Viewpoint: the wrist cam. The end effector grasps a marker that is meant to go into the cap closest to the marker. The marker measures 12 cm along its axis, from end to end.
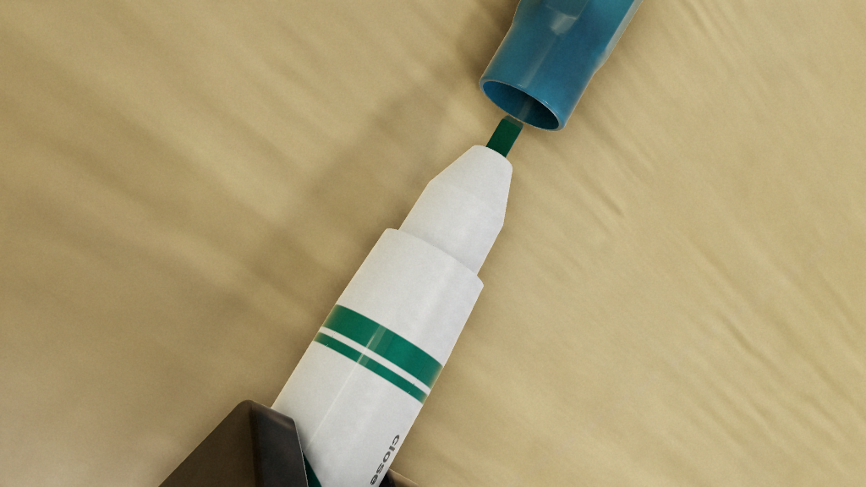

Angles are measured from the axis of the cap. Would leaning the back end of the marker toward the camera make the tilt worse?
Yes
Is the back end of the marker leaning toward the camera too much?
Yes
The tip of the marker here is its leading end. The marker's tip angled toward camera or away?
away
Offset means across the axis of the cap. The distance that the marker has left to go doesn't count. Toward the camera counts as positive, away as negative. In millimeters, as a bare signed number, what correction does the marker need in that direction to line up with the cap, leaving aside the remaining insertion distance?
-5.6
